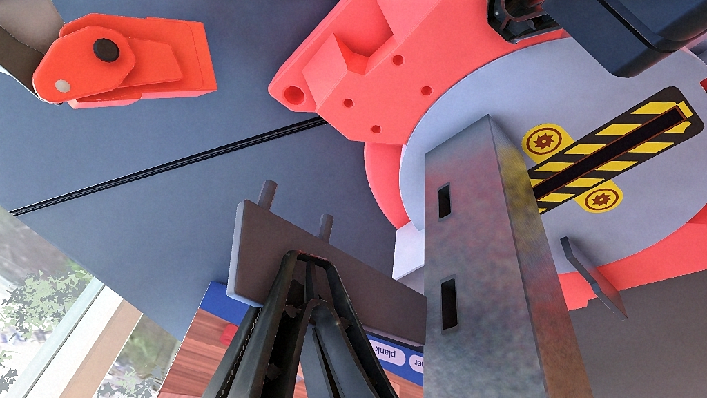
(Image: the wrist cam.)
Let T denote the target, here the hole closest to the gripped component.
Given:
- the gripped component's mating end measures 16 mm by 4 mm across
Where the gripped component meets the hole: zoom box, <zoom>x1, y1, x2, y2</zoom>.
<zoom>220, 108, 510, 398</zoom>
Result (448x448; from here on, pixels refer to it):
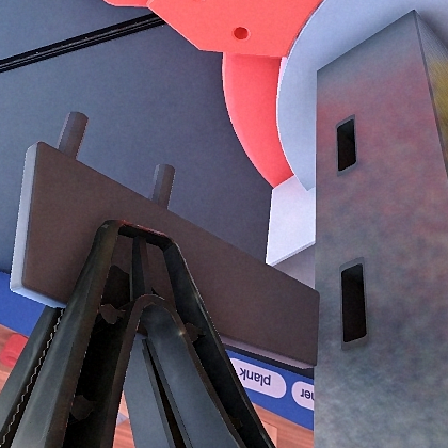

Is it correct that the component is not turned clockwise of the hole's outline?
No

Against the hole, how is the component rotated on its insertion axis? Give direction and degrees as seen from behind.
Clockwise 9°

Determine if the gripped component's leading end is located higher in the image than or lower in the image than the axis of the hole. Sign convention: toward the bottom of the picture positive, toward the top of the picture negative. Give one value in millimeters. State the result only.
9.6

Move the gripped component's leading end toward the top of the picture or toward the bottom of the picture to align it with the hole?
Up

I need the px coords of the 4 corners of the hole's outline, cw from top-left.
[341, 270], [362, 262], [366, 336], [343, 343]

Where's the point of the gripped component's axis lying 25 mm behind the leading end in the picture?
[221, 286]

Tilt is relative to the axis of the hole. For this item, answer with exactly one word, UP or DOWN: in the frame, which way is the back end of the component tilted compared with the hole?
DOWN

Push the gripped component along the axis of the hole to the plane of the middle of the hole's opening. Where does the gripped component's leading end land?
[331, 343]

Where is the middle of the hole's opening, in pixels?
[353, 301]

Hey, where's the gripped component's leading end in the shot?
[312, 330]

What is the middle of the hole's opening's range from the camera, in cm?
13.5 cm

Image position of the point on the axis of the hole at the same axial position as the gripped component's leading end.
[335, 287]

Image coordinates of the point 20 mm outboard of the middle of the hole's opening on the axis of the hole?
[291, 252]

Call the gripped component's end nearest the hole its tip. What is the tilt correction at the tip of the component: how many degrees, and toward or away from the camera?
4° toward the camera

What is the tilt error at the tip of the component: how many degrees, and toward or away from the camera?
4° away from the camera

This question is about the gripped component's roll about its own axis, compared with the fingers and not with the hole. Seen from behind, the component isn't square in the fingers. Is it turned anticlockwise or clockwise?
clockwise
